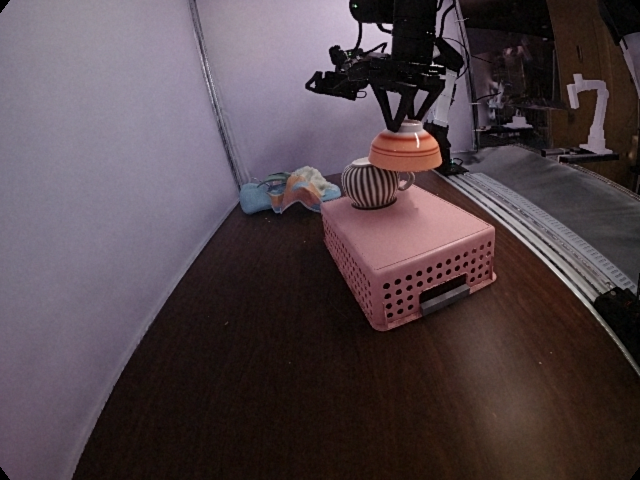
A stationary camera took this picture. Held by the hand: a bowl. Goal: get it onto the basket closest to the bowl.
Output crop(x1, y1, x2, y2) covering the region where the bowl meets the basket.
crop(260, 80, 590, 410)
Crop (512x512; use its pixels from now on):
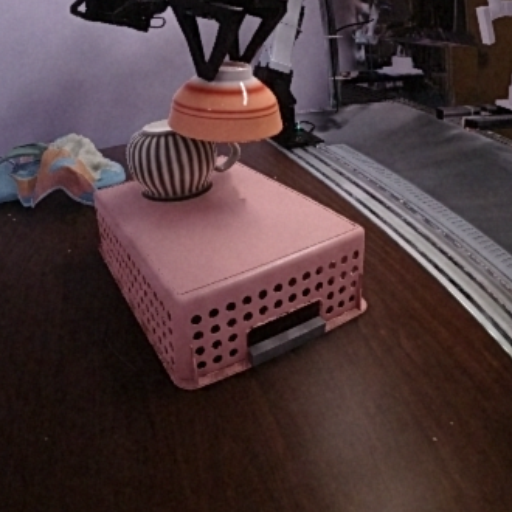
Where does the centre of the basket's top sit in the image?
[208, 204]
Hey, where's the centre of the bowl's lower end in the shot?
[225, 122]
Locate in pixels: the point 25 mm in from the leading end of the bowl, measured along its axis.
[224, 98]
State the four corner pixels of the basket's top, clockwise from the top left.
[93, 190], [223, 155], [365, 227], [176, 300]
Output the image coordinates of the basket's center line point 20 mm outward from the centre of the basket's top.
[206, 186]
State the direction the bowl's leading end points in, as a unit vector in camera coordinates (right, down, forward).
[0.12, 0.82, 0.56]
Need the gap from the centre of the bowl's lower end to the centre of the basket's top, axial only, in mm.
80.3
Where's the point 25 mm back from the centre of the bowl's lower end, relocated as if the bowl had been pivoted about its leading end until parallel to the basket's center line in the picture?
[221, 98]
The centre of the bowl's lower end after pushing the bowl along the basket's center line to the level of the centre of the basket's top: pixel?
[232, 196]
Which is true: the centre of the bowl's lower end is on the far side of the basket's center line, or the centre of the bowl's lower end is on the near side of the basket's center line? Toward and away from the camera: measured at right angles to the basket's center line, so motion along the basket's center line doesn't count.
far side
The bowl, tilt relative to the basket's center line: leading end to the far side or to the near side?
far side
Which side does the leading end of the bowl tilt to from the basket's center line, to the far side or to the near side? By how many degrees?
4° to the far side
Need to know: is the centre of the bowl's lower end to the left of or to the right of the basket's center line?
right
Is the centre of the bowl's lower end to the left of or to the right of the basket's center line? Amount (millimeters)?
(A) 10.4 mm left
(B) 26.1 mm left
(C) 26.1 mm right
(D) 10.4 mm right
C
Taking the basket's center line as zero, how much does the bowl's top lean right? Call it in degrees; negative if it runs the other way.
+6
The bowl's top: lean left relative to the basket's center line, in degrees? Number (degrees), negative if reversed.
-6
